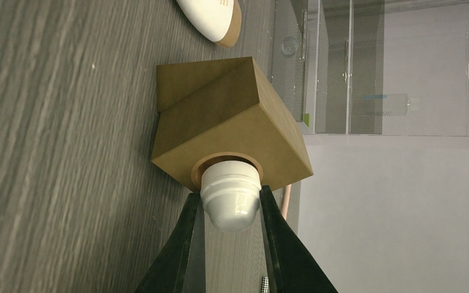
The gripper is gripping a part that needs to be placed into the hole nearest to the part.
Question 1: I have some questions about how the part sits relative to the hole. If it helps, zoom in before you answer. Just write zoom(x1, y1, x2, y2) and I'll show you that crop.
zoom(180, 110, 320, 250)
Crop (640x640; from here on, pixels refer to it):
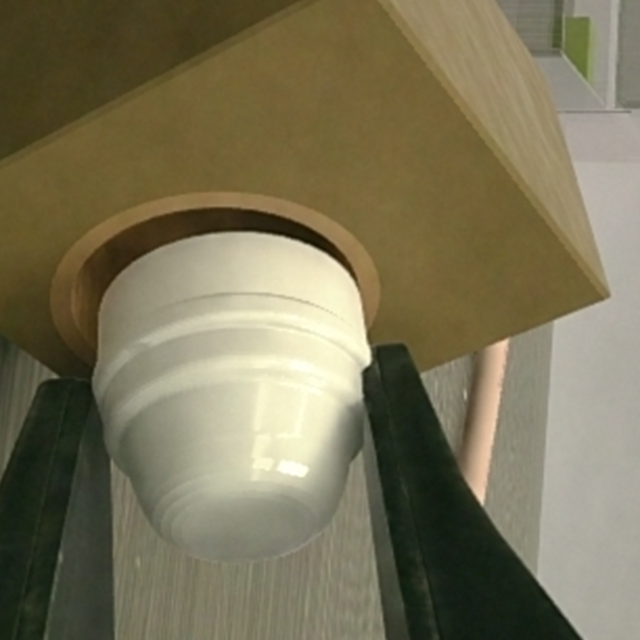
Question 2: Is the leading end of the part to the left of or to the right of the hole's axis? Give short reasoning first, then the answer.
Leading end at [230, 316], hole at [215, 304]
Gap along the axis ≈ 0.5 mm
Pushed straight in, it lands at [230, 313]
Its miss has a component of 14.2 px right
Scale that way ≈ 7.78 px/mm
Offset = 14.2 / 7.78 = 1.8 mm
Final answer: Right
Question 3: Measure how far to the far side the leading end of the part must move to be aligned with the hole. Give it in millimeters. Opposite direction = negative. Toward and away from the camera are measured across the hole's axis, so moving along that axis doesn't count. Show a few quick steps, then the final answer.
Leading end at [230, 316], hole at [215, 304]
Gap along the axis ≈ 0.5 mm
Pushed straight in, it lands at [230, 313]
Its miss has a component of 9.3 px to the far side
Scale that way ≈ 4.85 px/mm
Offset = 9.3 / 4.85 = 1.9 mm
Final answer: -1.9
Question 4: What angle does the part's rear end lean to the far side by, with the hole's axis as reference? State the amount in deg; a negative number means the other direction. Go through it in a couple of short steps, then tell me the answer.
If it were straight, the part would be seen about 52° from end-on
It's seen about 53° from end-on
Its rear end leans 53 - 52 = 1° to the far side, so its leading end points to the near side
Final answer: 1
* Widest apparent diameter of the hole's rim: 288 px
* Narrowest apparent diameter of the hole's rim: 181 px
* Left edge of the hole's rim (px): [71, 310]
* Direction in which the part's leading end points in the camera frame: [-0.06, -0.73, 0.69]
